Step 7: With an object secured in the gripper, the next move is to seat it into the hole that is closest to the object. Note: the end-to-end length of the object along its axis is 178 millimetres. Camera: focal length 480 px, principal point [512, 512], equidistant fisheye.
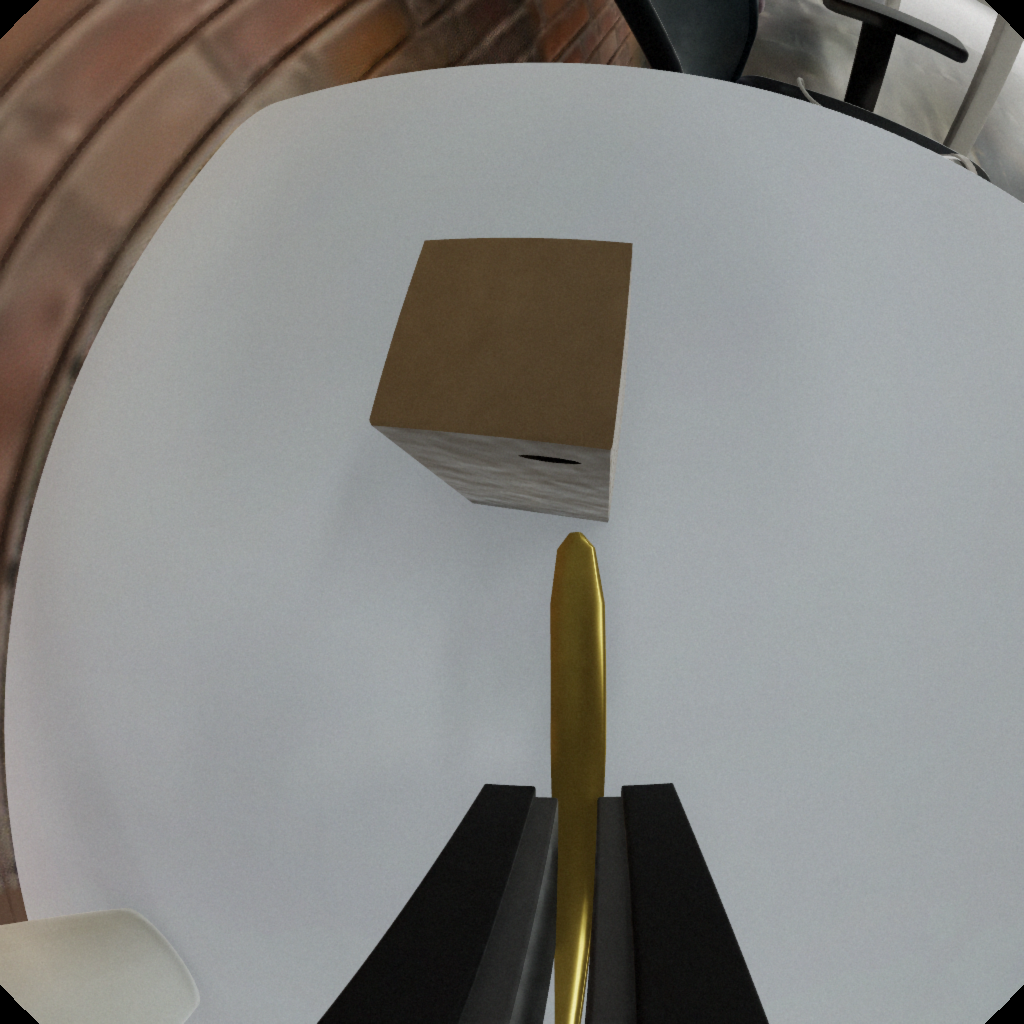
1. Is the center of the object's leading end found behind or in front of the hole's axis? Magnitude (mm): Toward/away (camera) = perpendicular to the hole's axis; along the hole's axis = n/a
behind, 5.7 mm
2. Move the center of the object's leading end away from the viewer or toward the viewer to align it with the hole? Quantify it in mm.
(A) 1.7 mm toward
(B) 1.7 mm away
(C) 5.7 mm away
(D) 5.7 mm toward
D
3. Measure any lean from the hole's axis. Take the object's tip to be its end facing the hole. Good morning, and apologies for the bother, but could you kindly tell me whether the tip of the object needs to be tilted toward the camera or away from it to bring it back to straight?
Toward
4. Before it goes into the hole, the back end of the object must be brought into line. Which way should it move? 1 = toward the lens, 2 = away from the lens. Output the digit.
2
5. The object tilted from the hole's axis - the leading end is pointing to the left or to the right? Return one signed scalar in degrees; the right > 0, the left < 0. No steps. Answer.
-11
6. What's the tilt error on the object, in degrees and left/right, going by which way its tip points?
11° left
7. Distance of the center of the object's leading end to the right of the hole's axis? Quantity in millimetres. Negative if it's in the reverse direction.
4.5
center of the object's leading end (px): [575, 532]
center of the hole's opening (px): [549, 459]
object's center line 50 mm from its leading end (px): [575, 893]
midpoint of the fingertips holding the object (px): [576, 875]
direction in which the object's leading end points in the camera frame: [-0.01, -0.98, 0.21]
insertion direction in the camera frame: [0.17, -0.97, 0.15]
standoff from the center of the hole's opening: 7.4 mm
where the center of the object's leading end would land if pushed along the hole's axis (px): [584, 477]
